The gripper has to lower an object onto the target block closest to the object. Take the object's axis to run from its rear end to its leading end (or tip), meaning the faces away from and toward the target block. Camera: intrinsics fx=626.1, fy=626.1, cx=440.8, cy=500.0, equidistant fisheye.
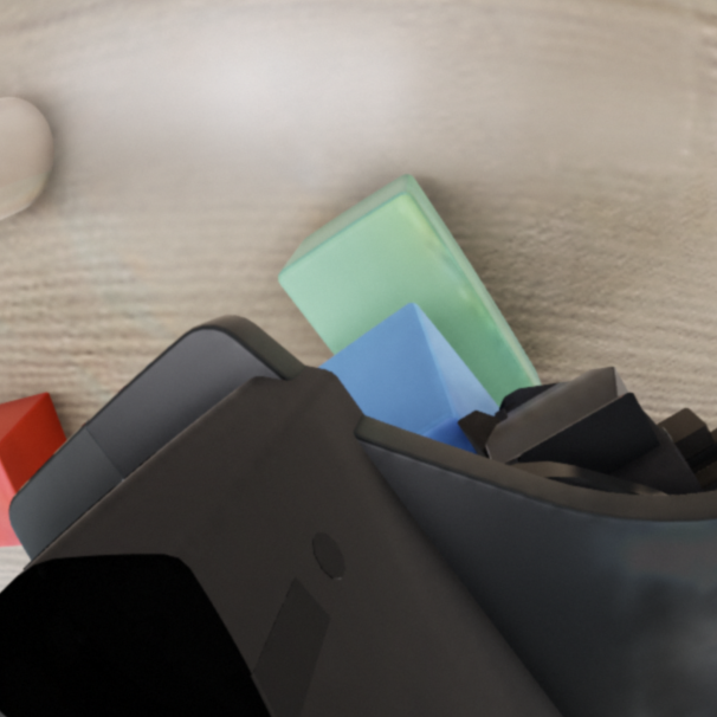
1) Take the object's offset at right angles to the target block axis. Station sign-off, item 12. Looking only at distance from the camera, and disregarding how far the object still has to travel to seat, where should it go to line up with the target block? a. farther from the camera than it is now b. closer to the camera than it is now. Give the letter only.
b
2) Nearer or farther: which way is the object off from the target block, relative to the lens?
Farther
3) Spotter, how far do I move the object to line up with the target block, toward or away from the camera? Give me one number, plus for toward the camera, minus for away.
+12.6 mm
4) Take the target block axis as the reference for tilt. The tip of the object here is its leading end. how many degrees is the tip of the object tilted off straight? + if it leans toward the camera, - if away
+9.2°
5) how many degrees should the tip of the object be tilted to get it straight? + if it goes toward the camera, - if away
-9.2°
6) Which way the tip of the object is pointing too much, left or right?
It points too much to the left.
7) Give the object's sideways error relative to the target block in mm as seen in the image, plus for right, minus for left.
+1.9 mm
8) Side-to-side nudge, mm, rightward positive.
-1.9 mm
